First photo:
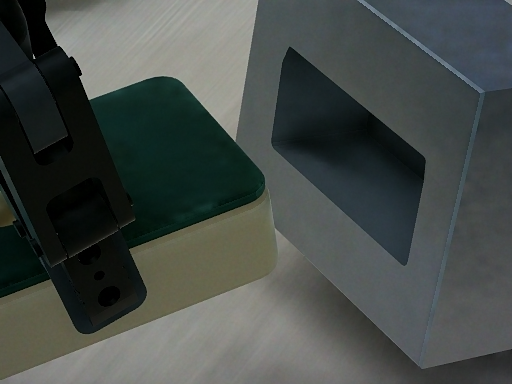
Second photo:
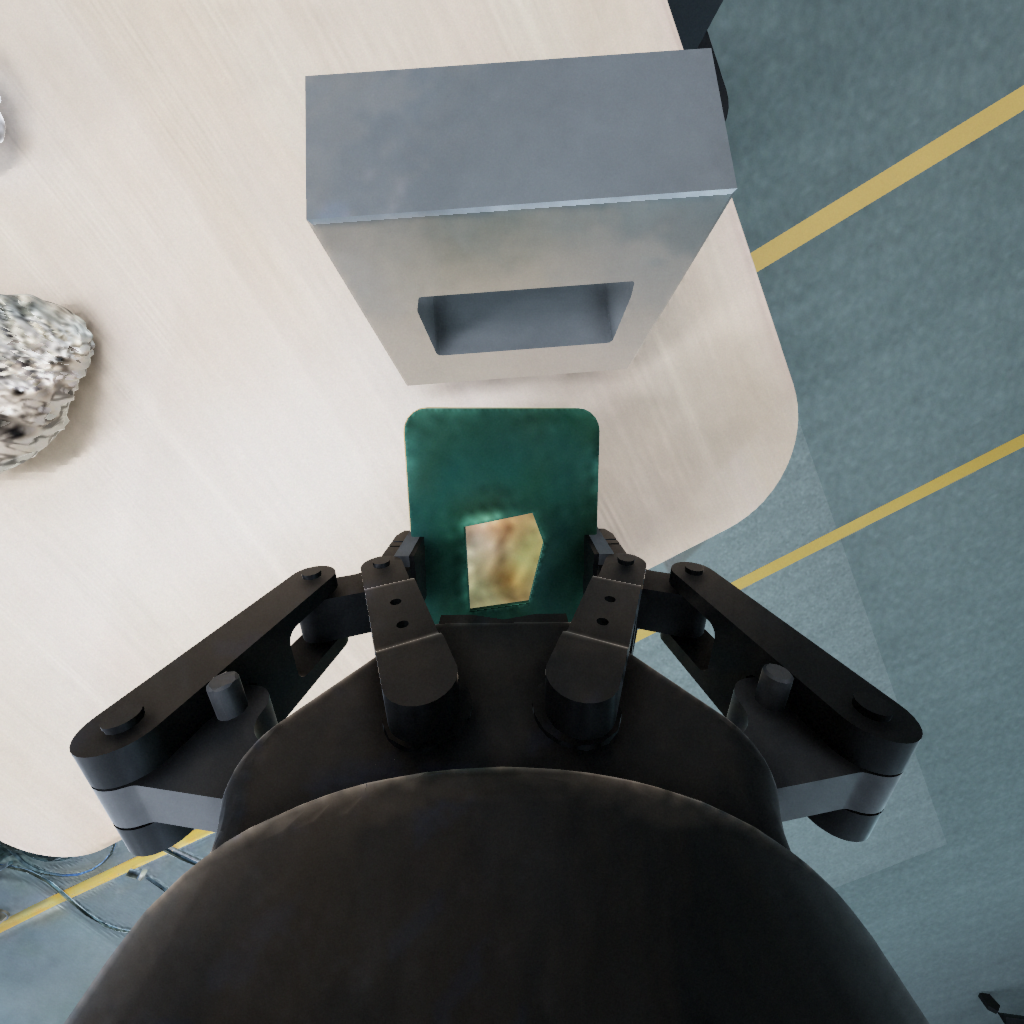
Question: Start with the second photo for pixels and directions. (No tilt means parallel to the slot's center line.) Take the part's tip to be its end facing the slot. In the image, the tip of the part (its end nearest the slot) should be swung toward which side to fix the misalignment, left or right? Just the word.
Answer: left

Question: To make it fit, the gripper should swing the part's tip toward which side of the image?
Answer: Left

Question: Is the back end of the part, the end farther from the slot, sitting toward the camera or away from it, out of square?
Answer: Away from it

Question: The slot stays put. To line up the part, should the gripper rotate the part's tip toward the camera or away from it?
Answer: Rotate the tip 16° away from the camera.

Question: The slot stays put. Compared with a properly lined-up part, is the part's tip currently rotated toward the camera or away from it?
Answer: The tip is rotated 16° toward the camera.

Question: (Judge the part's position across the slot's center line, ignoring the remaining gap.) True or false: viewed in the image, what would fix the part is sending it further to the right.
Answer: True

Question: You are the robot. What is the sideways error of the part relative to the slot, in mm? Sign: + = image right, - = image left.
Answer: -11.8 mm

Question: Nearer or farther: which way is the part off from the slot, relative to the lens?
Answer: Farther

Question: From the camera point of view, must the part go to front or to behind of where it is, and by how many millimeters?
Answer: To front, 5.1 mm

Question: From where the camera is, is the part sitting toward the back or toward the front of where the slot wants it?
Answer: back
